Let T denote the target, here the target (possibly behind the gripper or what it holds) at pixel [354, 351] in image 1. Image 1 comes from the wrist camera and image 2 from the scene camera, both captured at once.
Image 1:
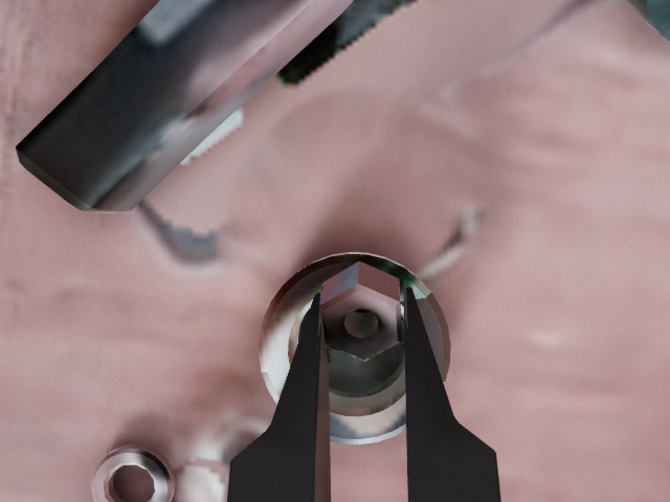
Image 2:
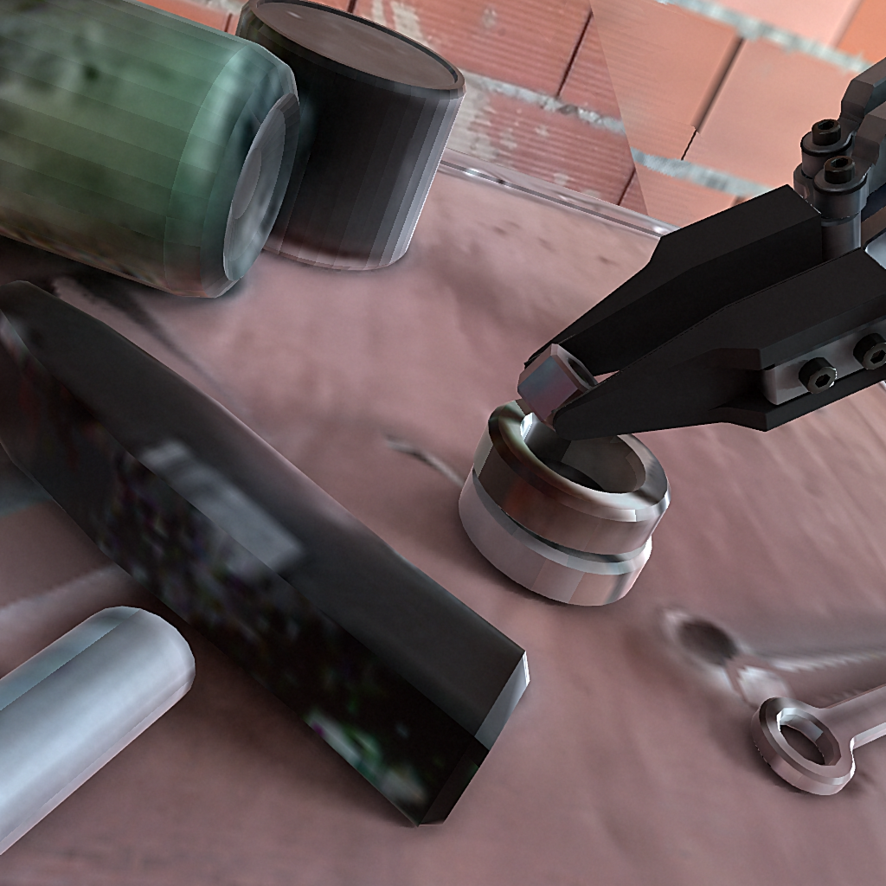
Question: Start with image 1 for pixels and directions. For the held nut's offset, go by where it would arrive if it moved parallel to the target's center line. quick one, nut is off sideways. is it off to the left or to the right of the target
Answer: to the right

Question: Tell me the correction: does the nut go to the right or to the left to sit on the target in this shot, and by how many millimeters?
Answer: To the left, 2 millimeters

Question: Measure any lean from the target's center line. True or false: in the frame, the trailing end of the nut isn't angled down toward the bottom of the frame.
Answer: False

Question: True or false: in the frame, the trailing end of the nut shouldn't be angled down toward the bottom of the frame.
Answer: True

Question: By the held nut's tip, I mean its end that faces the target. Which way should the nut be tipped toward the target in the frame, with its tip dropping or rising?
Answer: dropping

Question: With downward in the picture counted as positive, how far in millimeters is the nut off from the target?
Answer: -11 mm

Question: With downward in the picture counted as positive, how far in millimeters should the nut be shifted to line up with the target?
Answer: +11 mm
